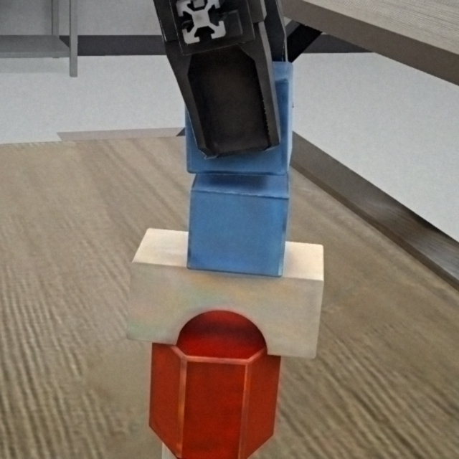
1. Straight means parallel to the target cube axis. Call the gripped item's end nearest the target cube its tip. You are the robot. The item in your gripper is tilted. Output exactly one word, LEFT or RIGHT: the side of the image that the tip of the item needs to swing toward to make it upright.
LEFT
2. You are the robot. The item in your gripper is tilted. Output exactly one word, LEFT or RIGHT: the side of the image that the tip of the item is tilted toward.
RIGHT
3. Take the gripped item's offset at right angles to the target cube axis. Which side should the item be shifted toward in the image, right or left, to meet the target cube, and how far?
Right, 1 mm
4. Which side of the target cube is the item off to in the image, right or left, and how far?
Left, 1 mm
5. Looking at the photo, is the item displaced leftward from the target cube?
Yes
